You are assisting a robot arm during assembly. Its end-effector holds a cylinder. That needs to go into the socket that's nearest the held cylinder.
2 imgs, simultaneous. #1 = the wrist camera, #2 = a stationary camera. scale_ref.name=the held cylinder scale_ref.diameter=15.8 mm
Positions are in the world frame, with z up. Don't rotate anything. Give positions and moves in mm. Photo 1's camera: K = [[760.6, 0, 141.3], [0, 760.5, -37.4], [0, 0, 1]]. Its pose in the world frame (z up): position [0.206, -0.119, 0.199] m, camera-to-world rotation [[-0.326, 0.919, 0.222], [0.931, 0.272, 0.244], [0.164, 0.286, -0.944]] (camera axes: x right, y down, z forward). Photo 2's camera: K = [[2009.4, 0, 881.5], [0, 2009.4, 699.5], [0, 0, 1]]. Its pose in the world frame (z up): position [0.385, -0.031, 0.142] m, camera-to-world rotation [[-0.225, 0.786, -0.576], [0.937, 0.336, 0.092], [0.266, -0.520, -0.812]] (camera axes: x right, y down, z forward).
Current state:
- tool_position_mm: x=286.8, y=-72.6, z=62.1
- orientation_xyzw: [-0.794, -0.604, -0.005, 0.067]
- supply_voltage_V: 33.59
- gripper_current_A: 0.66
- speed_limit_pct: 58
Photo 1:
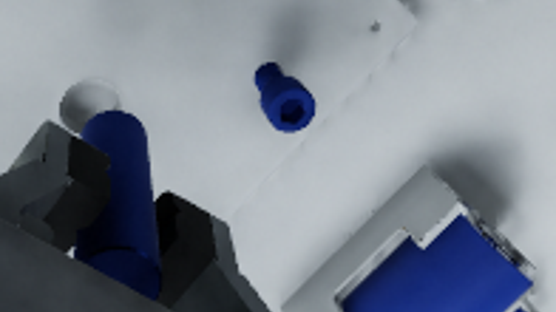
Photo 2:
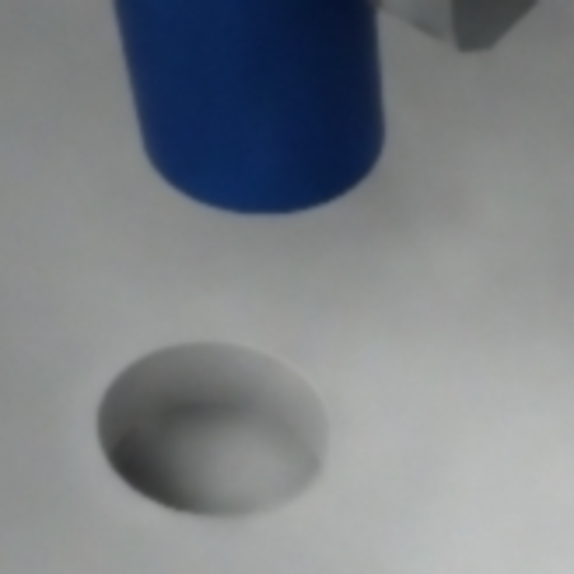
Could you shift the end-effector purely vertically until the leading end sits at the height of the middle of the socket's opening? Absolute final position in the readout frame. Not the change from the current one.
x=286.8, y=-72.6, z=36.6
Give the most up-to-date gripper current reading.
0.66 A
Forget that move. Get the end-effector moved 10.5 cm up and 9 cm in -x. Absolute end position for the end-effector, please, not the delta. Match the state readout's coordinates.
x=196.8, y=-72.6, z=167.1
